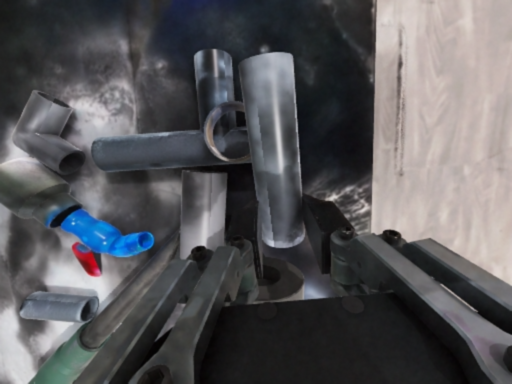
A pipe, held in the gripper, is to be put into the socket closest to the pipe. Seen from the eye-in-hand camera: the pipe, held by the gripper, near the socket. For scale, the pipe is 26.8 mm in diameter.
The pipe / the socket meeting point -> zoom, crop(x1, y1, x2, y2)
crop(120, 50, 430, 360)
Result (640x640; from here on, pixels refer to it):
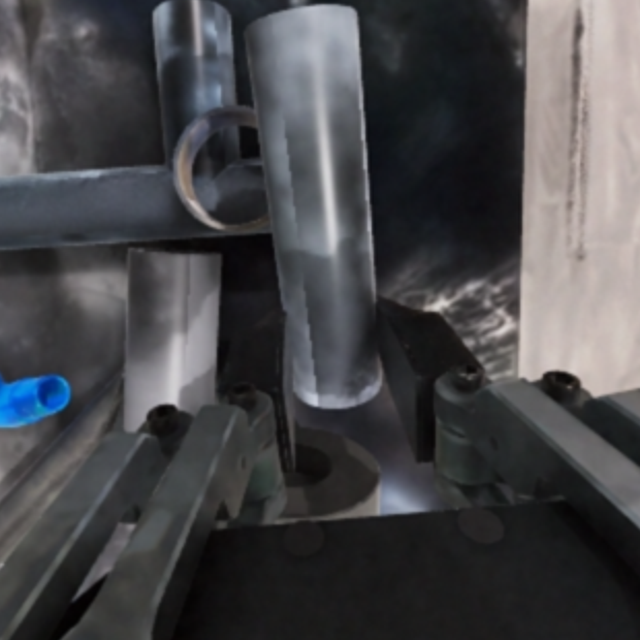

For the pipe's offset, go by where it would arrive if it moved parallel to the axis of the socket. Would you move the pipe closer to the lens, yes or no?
No
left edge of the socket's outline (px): [248, 461]
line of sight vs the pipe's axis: 59°
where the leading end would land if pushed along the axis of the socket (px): [335, 473]
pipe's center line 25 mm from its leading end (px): [329, 309]
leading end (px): [337, 383]

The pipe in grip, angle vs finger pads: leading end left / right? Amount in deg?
1° right
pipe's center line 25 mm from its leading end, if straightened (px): [338, 304]
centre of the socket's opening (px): [290, 463]
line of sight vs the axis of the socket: 62°
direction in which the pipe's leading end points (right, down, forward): [0.13, 0.94, 0.32]

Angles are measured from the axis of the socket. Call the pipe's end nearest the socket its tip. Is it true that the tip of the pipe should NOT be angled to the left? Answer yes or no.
no

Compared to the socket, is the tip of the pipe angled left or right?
Right.

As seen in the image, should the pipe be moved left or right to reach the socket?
Left

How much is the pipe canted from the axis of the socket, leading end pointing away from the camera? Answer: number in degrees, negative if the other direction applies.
12

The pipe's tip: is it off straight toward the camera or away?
Away, by 12°.
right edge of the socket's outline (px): [333, 465]
